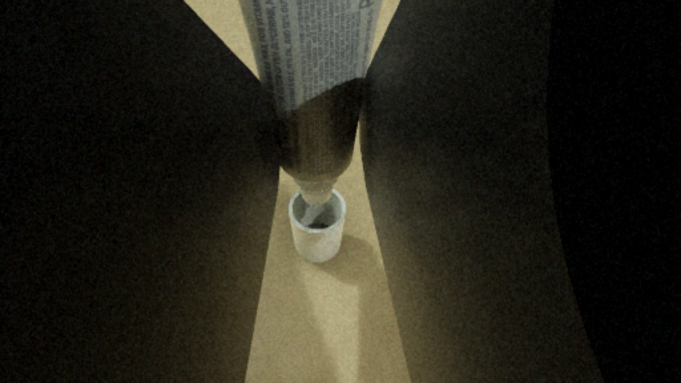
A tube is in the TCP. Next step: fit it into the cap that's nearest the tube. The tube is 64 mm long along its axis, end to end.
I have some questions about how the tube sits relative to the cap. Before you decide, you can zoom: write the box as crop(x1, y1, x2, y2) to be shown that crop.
crop(220, 100, 410, 290)
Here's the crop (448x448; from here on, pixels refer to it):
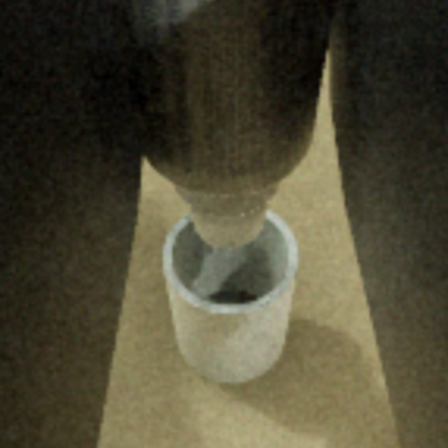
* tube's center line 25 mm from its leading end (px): [225, 51]
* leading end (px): [228, 223]

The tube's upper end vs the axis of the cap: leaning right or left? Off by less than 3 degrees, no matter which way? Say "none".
none

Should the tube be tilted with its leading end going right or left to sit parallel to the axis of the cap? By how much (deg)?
left, 1 degree
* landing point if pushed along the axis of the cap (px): [228, 268]
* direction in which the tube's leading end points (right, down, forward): [-0.04, 0.56, 0.83]
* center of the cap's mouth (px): [230, 254]

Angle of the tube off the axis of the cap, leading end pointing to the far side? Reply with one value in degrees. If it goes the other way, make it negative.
1

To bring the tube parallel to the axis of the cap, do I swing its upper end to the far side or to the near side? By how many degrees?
far side, 1 degree
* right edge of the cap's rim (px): [289, 254]
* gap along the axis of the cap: 0.8 cm

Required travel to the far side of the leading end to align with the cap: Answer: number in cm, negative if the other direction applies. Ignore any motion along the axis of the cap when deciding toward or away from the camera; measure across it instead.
0.2
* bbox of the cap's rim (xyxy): [173, 207, 288, 304]

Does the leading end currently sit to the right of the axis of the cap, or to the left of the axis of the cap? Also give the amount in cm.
0.0 cm
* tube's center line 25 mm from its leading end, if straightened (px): [230, 45]
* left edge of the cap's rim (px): [172, 253]
